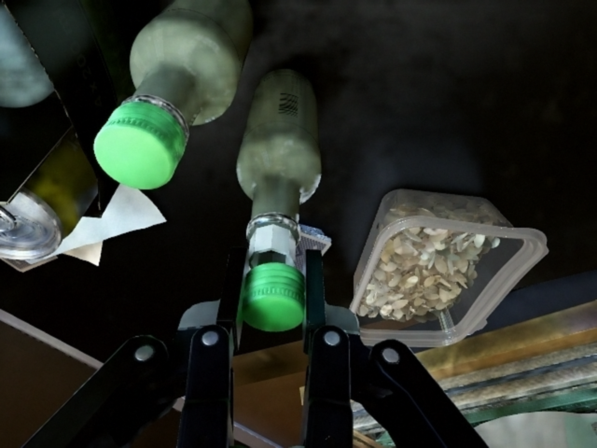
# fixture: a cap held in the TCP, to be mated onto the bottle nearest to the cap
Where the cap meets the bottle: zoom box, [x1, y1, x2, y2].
[200, 210, 330, 340]
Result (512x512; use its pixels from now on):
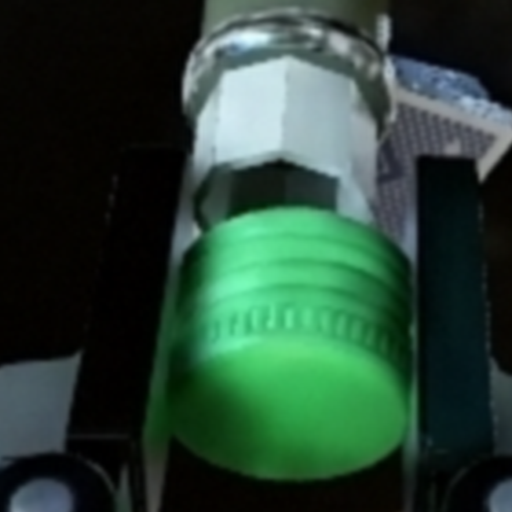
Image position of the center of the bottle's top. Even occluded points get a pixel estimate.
(279, 213)
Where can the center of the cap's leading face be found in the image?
(297, 277)
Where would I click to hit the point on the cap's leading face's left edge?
(176, 270)
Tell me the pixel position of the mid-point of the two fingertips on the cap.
(301, 219)
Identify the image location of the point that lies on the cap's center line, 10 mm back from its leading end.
(293, 357)
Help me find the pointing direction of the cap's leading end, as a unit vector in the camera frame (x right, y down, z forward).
[-0.01, -0.69, 0.72]
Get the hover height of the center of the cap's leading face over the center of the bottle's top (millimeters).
8.4
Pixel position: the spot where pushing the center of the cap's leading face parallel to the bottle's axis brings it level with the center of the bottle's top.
(301, 215)
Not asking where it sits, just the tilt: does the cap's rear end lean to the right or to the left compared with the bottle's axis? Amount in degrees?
1° right
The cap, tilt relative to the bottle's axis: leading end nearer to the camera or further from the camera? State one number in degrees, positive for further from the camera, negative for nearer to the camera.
0
